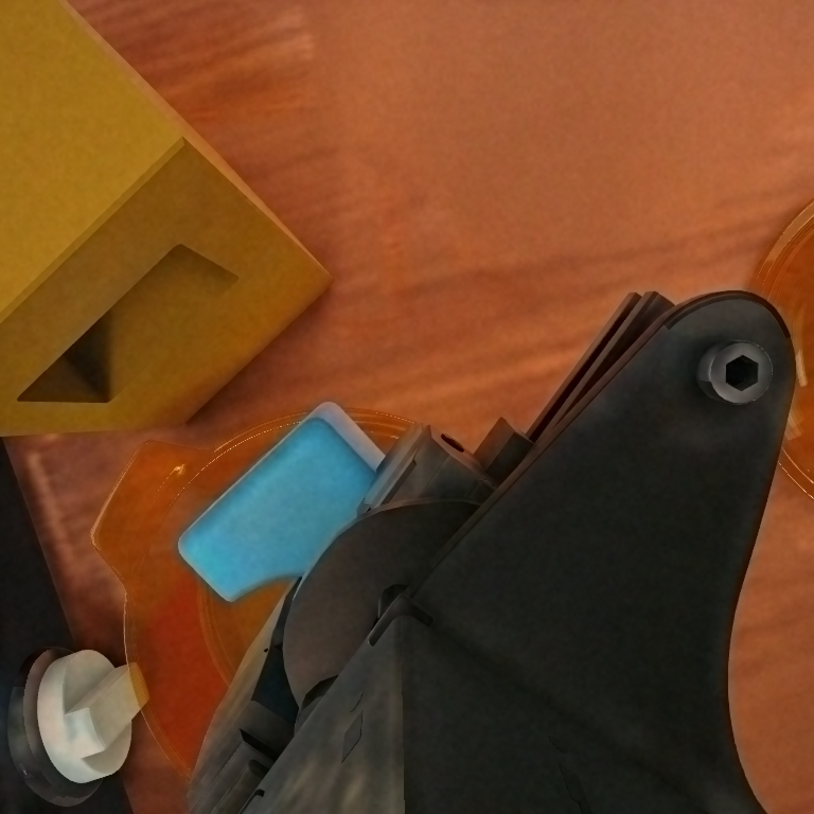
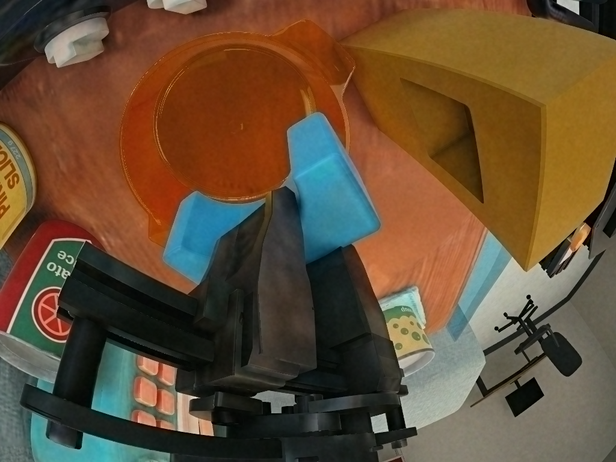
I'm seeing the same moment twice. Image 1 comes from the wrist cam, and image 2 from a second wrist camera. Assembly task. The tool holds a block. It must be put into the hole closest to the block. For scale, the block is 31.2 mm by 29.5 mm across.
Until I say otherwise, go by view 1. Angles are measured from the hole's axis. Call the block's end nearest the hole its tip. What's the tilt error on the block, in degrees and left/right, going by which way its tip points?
2° left
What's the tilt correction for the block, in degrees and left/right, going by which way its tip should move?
2° right
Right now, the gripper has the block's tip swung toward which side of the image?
Left
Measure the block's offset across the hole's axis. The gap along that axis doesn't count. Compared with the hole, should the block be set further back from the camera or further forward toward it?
Further forward
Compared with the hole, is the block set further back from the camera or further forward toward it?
Further back
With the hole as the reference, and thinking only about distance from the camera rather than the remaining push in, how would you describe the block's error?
Further from the camera than the target
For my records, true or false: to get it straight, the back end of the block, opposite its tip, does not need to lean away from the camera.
True
